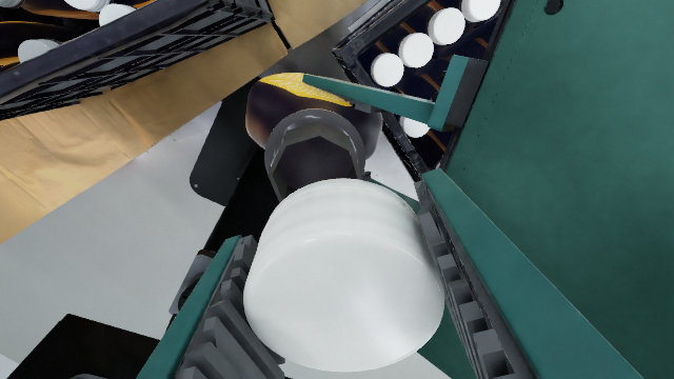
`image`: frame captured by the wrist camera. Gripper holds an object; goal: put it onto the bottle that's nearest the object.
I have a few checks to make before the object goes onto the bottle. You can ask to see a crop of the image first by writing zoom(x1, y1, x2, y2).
zoom(170, 49, 500, 379)
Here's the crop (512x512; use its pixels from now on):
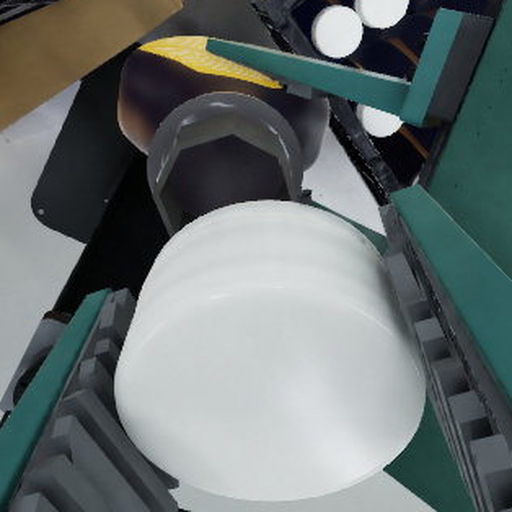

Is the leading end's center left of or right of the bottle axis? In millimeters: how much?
6 mm right

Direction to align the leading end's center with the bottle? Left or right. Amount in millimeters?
6 mm left

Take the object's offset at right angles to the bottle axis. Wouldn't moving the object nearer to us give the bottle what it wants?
Yes

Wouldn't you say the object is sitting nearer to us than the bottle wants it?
No

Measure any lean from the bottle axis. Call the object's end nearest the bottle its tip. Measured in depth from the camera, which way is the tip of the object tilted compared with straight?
Toward the camera

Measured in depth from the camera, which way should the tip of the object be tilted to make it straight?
Away from the camera

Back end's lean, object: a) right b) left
b

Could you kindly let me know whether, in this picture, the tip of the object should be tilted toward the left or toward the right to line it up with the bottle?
The tip should be tilted toward the left.

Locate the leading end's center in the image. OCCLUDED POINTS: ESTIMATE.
(268, 308)

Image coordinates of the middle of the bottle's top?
(226, 200)

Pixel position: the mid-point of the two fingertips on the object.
(271, 310)

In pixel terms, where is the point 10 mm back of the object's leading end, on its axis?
(269, 357)

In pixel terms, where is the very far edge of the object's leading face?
(276, 393)

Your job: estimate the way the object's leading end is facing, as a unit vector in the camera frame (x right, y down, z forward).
[0.02, -0.48, 0.88]

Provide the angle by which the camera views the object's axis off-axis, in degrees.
40

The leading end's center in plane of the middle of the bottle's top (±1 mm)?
no

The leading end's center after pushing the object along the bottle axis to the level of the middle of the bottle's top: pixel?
(253, 212)

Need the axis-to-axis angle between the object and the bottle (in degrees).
6
